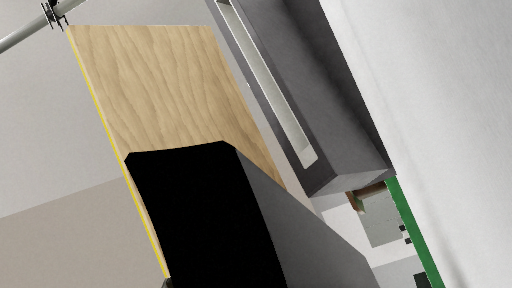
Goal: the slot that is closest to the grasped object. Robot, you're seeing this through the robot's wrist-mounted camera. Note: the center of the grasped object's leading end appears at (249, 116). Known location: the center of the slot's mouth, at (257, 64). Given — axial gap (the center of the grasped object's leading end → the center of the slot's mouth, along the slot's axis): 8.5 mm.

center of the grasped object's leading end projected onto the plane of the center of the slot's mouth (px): (267, 117)
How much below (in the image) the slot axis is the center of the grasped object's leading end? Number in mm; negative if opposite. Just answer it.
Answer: 18.4
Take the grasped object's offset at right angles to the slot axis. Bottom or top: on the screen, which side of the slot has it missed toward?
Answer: bottom
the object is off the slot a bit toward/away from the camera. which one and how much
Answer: toward, 7.6 mm
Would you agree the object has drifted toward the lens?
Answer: Yes
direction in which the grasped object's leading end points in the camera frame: [0.69, -0.20, 0.70]
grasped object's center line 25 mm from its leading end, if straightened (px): (188, 115)
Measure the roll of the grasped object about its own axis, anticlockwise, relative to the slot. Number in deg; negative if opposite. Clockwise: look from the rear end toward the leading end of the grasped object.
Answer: -10.9
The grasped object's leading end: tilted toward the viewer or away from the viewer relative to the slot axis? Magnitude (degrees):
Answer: away, 3.7°
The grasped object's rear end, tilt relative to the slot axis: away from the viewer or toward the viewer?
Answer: toward
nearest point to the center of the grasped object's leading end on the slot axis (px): (239, 62)
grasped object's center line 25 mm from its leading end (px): (191, 129)
